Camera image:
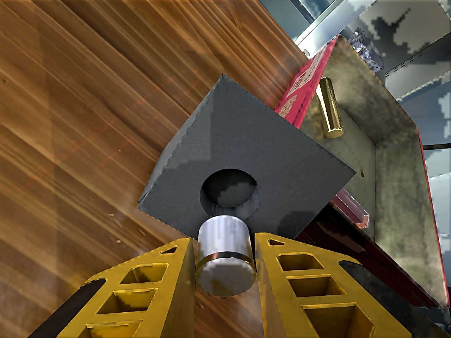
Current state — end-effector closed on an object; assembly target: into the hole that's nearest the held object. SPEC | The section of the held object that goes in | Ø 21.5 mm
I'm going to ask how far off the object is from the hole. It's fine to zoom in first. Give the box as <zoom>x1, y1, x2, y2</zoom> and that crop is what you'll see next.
<zoom>140, 130, 310, 300</zoom>
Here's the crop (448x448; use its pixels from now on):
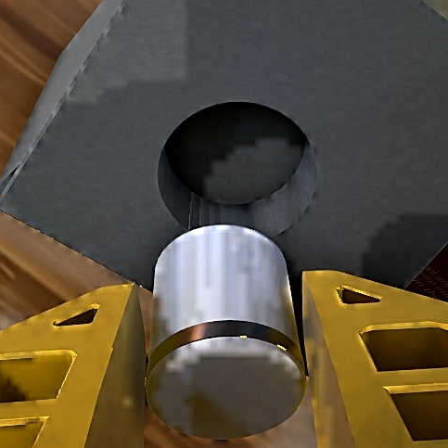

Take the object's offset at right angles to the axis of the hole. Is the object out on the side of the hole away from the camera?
Yes

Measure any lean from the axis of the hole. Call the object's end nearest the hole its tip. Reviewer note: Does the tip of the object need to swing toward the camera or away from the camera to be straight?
The tip needs to swing 12° away from the camera.

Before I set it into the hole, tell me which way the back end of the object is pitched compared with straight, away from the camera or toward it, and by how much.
Away from the camera by 12°

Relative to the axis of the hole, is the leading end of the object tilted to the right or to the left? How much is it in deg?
Left, 1°

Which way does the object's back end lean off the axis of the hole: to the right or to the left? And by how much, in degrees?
Right, 1°

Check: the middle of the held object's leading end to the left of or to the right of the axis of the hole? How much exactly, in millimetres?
Left, 3.3 mm
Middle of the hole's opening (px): [237, 176]
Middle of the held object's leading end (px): [220, 270]
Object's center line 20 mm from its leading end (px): [226, 382]
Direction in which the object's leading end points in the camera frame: [-0.04, -0.53, 0.84]
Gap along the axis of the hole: 2.7 mm
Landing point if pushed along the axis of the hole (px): [220, 260]
